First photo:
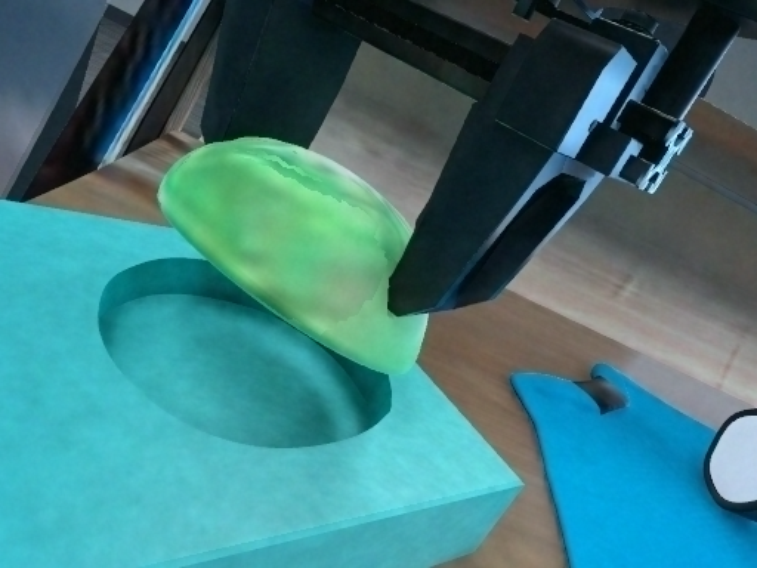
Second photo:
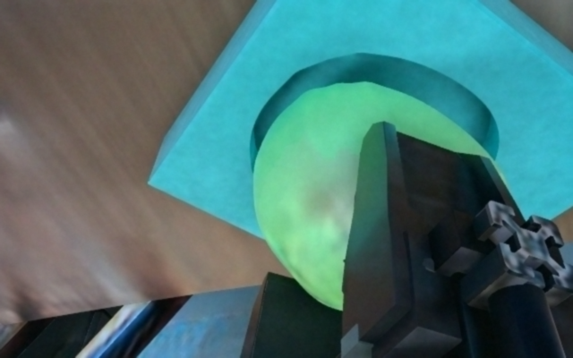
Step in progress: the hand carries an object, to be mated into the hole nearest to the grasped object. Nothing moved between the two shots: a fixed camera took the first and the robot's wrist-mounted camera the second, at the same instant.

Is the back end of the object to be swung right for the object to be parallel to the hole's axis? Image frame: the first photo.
No

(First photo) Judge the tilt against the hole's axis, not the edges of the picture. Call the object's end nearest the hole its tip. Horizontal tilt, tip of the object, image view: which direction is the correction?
Right

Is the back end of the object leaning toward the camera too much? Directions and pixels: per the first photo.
No

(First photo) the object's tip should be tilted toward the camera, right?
no

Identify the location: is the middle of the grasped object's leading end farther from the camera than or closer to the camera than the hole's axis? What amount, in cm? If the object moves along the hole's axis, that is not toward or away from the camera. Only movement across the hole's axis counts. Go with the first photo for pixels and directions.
0.1 cm closer
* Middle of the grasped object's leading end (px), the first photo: [280, 287]
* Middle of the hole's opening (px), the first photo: [255, 339]
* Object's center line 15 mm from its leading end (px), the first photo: [323, 230]
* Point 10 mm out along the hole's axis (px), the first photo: [273, 302]
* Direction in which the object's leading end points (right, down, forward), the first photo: [-0.61, 0.79, 0.03]
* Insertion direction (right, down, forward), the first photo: [-0.44, 0.83, 0.35]
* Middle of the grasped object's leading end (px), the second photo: [376, 193]
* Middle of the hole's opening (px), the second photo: [370, 157]
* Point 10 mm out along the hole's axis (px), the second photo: [372, 182]
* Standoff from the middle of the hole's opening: 1.4 cm
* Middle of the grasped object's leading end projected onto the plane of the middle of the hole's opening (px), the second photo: [373, 156]
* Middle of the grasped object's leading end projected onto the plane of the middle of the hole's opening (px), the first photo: [254, 342]
